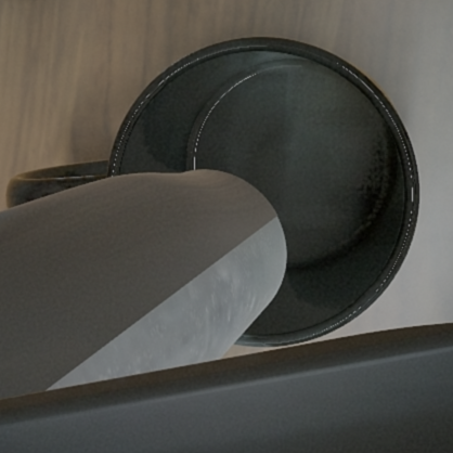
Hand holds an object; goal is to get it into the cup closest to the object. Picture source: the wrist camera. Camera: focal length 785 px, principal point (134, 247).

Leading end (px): (207, 249)
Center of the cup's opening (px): (252, 198)
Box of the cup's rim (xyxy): [114, 48, 406, 338]
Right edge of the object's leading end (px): (288, 256)
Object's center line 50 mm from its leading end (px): (138, 295)
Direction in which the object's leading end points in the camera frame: [0.40, -0.21, 0.89]
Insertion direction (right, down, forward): [0.29, -0.20, 0.94]
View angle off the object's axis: 22 degrees
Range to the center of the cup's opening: 23.2 cm
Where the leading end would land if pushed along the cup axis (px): (216, 240)
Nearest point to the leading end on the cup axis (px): (245, 205)
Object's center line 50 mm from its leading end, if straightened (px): (162, 294)

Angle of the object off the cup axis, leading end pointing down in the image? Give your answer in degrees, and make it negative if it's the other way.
-1

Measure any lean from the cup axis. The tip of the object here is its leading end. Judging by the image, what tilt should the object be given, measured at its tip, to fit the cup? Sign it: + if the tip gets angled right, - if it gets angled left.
-6°

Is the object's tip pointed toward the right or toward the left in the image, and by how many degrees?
Toward the right, 6°

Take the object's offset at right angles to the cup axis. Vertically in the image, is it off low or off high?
Low

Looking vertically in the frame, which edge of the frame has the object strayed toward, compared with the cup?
The bottom edge
